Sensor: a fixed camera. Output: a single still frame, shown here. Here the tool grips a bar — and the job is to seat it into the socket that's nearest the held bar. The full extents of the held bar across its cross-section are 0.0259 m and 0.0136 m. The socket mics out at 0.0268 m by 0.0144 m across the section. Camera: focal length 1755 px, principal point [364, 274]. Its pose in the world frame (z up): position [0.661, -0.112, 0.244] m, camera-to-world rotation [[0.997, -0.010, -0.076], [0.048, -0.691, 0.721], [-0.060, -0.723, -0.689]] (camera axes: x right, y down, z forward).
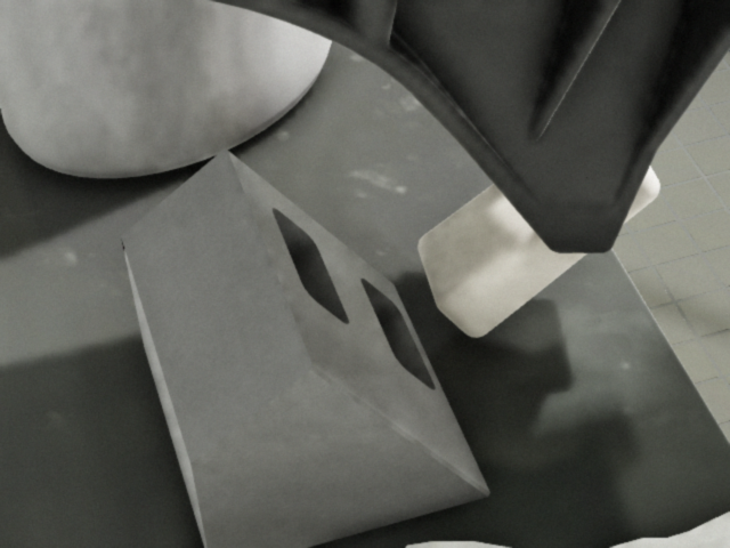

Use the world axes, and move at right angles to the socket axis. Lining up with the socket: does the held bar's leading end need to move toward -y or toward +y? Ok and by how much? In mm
2.4 mm -y

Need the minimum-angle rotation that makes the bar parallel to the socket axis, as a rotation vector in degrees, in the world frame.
[0, 0, 0]

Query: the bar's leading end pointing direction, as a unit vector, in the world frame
[-0.78, -0.28, -0.55]

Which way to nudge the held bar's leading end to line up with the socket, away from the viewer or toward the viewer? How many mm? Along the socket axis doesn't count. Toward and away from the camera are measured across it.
2.3 mm toward

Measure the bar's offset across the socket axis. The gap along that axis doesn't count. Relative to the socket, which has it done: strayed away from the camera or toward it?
away

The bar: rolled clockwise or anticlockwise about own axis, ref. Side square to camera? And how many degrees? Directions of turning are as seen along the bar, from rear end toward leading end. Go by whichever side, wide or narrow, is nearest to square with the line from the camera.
33 deg anticlockwise

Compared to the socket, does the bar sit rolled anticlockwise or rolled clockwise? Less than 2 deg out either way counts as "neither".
Clockwise

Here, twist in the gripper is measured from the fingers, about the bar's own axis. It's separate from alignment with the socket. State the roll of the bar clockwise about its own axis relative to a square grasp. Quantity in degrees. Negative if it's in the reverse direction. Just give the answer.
+9

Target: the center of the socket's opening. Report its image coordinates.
[397, 333]

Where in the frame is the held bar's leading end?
[440, 293]

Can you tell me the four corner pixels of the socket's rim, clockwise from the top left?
[357, 273], [397, 305], [439, 395], [397, 363]

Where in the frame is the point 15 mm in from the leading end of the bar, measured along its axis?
[499, 247]

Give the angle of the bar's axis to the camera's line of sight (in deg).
78

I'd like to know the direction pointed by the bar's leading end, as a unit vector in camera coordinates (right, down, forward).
[-0.76, 0.60, 0.24]

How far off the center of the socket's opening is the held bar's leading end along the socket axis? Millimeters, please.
11.5 mm

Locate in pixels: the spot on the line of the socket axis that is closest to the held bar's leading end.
[442, 298]

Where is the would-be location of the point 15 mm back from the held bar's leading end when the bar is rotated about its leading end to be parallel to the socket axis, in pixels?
[499, 247]

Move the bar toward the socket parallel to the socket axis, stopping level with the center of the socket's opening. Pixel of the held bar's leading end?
[396, 327]
